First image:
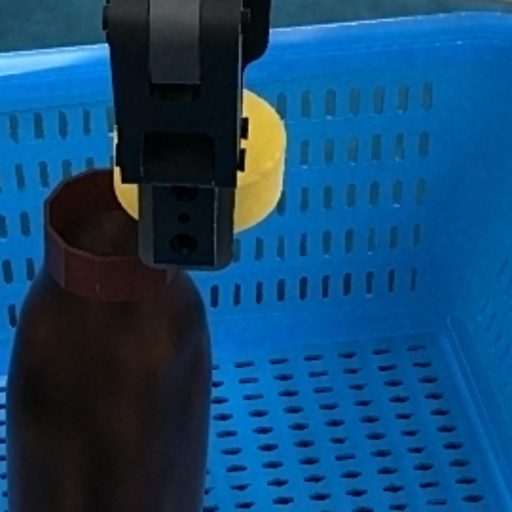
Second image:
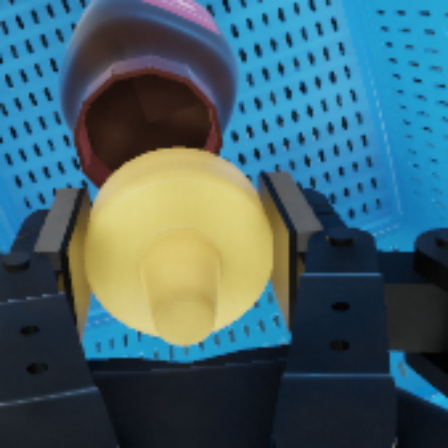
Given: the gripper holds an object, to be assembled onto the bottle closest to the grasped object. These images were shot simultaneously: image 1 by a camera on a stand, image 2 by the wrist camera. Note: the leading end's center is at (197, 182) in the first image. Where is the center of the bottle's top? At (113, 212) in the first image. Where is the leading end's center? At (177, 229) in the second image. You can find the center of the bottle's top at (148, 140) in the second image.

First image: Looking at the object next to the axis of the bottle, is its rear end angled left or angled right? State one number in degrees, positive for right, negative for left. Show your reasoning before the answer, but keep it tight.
Leading end at (197, 182)
10 mm back along its center line: (199, 150)
If it were straight, that would be at (199, 150)
The difference has a component of 0.7 px left
At about 4.17 px/mm, that's 0.7 / 4.17 = 0.2 mm
Its rear end leans asin(0.2 / 10) = 1° that way, so its leading end points right
=> -1
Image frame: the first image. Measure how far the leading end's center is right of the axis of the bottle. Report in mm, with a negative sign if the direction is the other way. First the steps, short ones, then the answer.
Leading end at (197, 182), bottle at (113, 212)
Gap along the axis ≈ 7.3 mm
Pushed straight on, it lands at (196, 204)
Its miss has a component of 82.4 px right
Scale that way ≈ 4.06 px/mm
Offset = 82.4 / 4.06 = 20.3 mm
=> +20.3
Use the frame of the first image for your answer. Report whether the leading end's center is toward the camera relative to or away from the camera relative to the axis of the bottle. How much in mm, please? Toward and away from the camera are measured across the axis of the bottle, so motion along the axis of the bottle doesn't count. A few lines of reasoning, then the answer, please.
The first image: leading end at (197, 182), bottle at (113, 212)
The second image: leading end at (177, 229), bottle at (148, 140)
Let g be the gap along the axis, d the offset away from the first image's camera, and s the offset to the right in the first image
s ≈ 20.3 mm
In the first image it looks 7.8 mm out along the axis: 0.75 g + 0.66 d - 0.02 s = 7.8
In the second image it looks 6.8 mm across the axis (right is positive): 0.99 d + 0.13 s = 6.8
Solving: g = 7.2 mm, d = 4.2 mm
=> 4.2 mm away
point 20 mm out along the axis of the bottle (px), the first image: (114, 149)
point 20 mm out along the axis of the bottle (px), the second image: (148, 172)
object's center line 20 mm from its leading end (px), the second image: (180, 271)
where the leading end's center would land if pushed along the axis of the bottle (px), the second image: (175, 216)
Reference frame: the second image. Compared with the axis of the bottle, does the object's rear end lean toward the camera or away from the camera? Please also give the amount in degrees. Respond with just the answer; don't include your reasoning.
1 degree toward
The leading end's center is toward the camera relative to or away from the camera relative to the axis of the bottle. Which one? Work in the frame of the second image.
away
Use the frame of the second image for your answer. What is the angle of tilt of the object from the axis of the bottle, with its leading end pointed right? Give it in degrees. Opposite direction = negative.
0
